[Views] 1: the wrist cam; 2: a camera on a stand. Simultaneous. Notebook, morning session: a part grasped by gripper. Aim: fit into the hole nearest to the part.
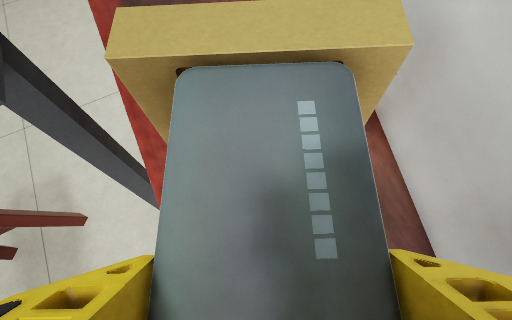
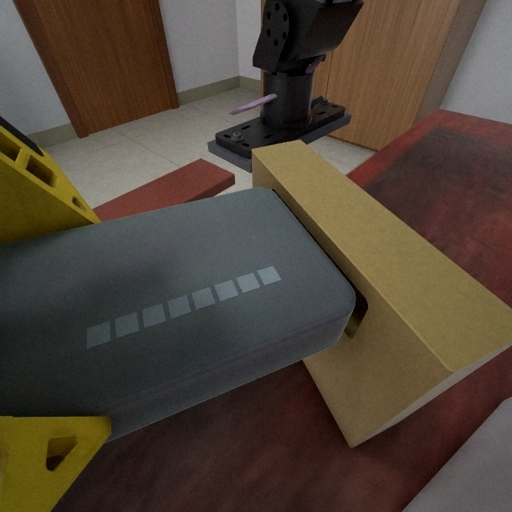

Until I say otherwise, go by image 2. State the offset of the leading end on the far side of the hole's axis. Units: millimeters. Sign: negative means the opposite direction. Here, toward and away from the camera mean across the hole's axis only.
-5
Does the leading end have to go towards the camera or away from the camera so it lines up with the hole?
Away
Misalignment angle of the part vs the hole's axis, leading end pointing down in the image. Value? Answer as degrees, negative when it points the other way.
0
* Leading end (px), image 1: (263, 80)
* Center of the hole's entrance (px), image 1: (259, 82)
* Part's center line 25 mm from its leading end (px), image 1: (265, 130)
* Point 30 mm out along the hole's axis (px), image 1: (261, 142)
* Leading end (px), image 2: (304, 250)
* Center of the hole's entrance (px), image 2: (306, 254)
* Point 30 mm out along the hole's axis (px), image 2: (238, 276)
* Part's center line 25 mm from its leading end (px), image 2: (245, 269)
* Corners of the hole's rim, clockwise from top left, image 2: (271, 186), (370, 304), (351, 341), (270, 226)
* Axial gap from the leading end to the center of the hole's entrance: 2 mm
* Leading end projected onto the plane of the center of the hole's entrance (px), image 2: (310, 249)
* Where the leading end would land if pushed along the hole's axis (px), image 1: (263, 75)
